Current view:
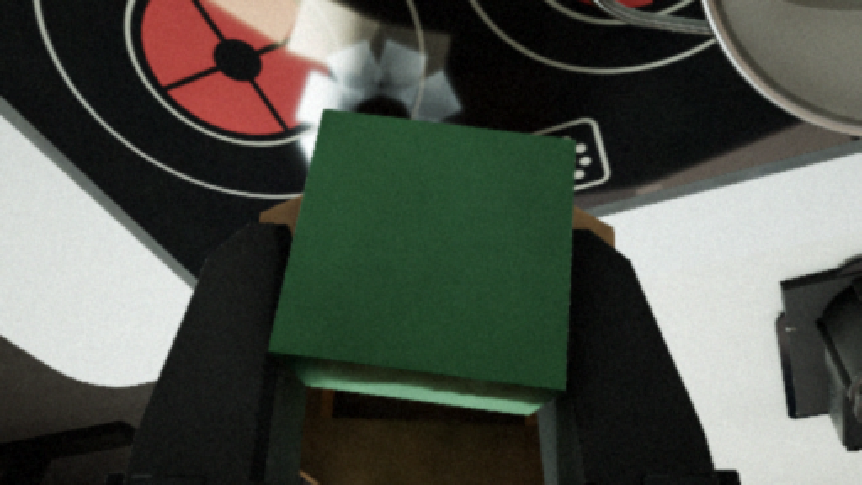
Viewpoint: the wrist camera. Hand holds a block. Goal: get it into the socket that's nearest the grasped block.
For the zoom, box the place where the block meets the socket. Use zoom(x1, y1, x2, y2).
zoom(140, 55, 570, 485)
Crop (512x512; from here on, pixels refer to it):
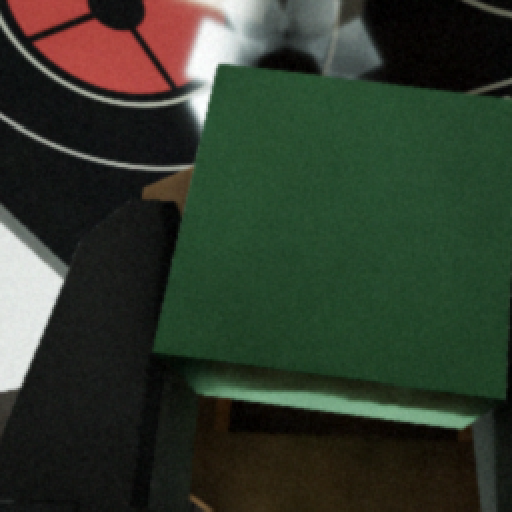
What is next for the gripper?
Twist the block 5 degrees counterclockwise, as seen from its rear end. Move the block 0.9 mm right. Then guide it straight in.
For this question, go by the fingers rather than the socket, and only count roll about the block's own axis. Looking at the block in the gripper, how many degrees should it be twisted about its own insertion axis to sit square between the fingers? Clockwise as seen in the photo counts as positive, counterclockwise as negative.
-8°
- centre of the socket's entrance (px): [348, 313]
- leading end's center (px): [343, 283]
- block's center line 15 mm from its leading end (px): [346, 248]
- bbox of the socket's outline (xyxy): [214, 199, 472, 441]
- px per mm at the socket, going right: 5.9
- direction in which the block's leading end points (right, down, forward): [-0.03, 0.37, 0.93]
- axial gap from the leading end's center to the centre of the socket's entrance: 16.2 mm
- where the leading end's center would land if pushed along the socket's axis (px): [343, 312]
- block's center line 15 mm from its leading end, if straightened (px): [344, 248]
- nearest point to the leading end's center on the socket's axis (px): [349, 284]
